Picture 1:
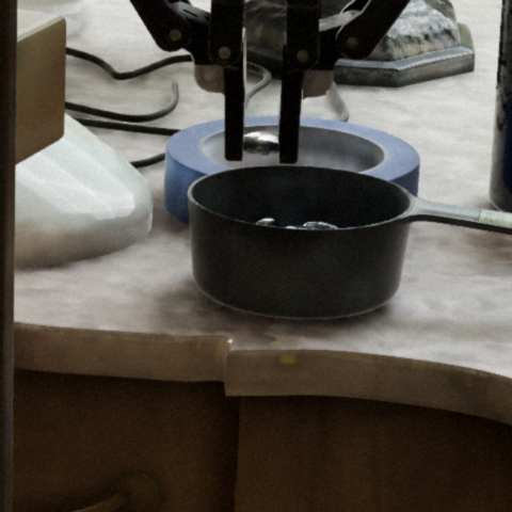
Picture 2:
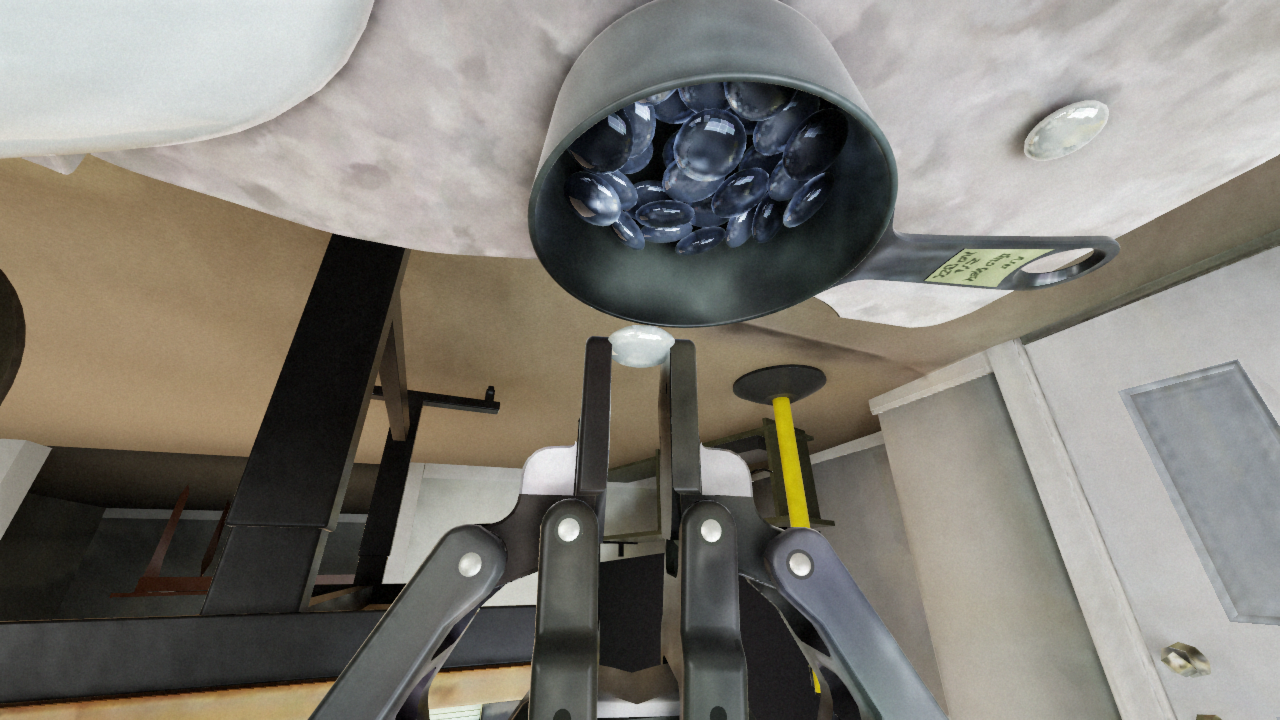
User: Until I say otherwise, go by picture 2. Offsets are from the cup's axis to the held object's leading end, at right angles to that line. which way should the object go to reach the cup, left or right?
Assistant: right

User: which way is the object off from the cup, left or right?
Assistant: left

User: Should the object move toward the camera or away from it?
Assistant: toward

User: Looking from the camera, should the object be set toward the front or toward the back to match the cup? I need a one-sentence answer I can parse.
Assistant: It should be set toward the front.

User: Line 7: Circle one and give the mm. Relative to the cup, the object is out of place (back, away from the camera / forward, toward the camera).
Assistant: Back, away from the camera, 8.9 mm
